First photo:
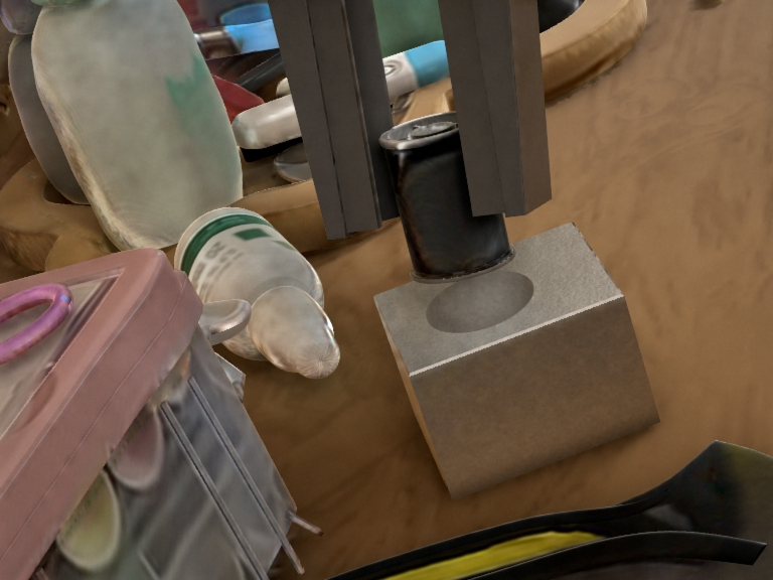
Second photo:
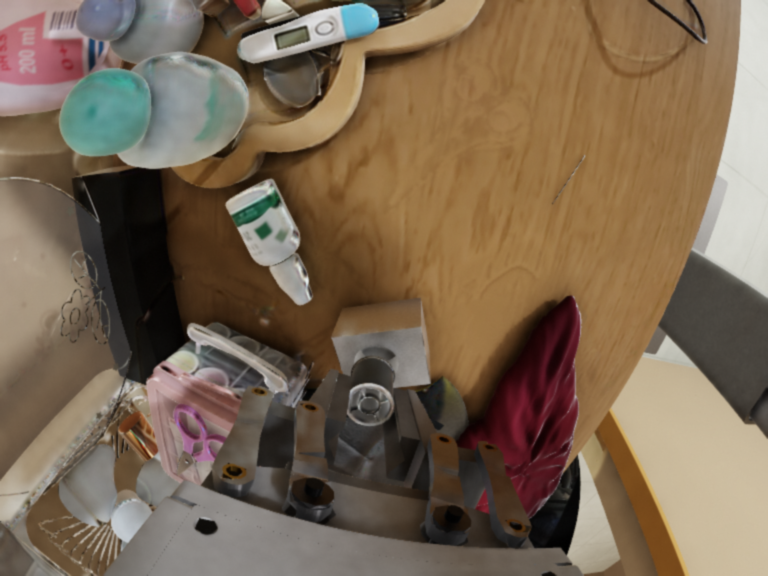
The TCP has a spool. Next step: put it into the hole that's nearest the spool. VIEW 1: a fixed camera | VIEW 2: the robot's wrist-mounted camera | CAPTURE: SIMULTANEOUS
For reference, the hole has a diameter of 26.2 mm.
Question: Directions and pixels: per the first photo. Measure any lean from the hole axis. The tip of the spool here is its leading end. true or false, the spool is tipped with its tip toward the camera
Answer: true

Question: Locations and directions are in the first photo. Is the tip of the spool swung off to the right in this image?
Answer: No.

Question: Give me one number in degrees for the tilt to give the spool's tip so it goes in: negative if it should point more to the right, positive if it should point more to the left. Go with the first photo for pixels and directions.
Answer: -5°

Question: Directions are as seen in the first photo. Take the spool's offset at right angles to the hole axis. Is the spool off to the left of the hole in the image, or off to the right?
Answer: It's off to the left.
